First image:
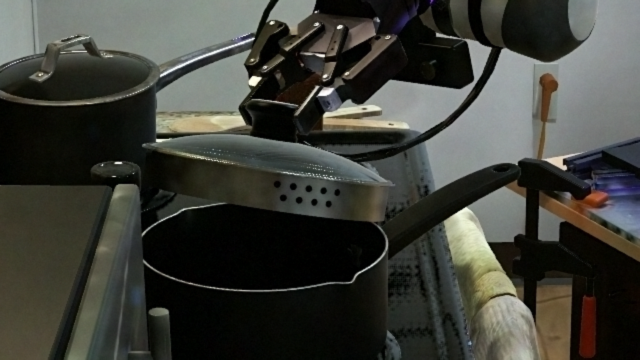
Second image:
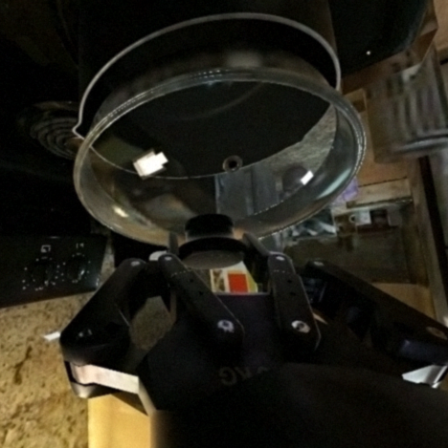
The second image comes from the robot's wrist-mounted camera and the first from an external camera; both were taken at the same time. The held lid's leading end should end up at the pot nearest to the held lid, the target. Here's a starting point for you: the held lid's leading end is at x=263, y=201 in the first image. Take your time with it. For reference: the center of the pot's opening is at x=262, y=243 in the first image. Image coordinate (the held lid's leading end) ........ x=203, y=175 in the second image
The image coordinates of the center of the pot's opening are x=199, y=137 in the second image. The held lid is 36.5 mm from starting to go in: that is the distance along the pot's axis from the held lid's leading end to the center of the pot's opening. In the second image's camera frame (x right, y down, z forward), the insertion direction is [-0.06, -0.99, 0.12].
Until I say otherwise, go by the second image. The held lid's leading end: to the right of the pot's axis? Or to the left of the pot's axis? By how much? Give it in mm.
right, 1 mm
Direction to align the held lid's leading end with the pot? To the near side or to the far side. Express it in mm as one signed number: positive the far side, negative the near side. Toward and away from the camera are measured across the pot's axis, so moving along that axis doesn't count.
0
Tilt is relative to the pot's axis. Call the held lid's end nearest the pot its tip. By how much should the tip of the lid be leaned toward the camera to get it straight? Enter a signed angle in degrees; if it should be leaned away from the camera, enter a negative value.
19°
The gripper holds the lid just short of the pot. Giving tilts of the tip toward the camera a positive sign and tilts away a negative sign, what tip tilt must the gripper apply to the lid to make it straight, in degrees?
+19°
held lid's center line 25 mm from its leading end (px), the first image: x=268, y=170
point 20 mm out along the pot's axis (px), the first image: x=262, y=220
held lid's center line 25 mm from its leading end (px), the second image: x=206, y=198
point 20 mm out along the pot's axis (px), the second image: x=201, y=158
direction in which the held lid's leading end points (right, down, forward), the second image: [0.00, -0.90, 0.43]
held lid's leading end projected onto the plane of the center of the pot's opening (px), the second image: x=200, y=136
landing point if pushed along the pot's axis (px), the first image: x=263, y=243
